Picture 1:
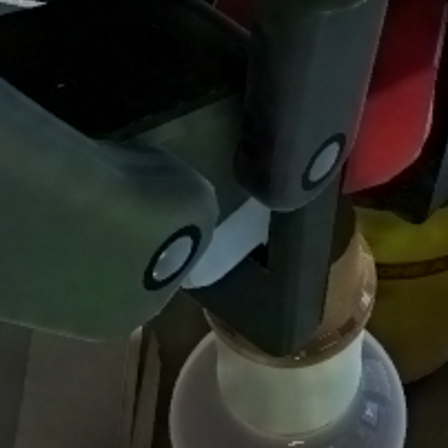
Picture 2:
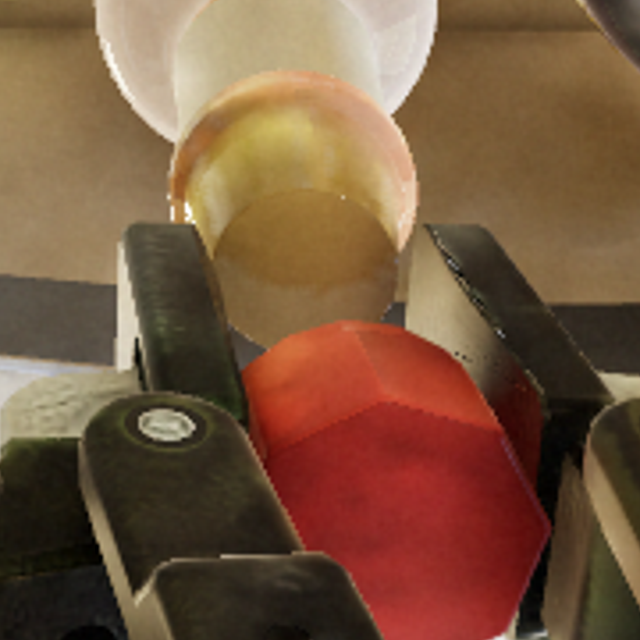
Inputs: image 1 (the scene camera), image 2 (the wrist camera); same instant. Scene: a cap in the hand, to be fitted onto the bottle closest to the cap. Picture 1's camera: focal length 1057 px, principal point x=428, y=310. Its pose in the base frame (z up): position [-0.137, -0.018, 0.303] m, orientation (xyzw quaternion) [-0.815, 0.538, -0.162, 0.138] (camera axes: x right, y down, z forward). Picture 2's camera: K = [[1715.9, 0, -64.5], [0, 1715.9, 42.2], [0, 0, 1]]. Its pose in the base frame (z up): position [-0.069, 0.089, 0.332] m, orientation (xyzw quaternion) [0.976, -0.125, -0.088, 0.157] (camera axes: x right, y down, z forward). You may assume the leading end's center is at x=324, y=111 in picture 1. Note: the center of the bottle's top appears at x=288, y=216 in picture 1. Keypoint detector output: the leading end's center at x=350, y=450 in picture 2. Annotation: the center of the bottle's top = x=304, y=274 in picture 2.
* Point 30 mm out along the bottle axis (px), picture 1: x=286, y=82
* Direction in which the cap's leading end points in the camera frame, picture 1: [-0.13, 0.53, 0.84]
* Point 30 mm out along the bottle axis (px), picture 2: x=329, y=441
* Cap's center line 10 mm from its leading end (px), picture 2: x=378, y=512
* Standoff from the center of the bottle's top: 25 mm
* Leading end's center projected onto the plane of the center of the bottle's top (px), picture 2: x=325, y=307
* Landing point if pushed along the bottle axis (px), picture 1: x=319, y=220

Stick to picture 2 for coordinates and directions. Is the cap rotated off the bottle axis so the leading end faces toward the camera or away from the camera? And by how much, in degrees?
Away, 3 degrees

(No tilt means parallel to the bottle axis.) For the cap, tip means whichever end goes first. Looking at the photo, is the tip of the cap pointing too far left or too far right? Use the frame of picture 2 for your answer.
It's pointing too far left.

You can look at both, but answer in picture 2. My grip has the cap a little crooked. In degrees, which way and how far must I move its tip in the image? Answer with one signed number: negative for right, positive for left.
-8°

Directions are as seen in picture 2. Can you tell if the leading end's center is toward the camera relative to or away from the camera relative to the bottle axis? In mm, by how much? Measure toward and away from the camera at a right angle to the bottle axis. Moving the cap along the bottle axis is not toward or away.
Away, 4 mm

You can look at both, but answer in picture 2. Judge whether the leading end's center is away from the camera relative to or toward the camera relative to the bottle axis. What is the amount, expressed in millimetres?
Away, 4 mm
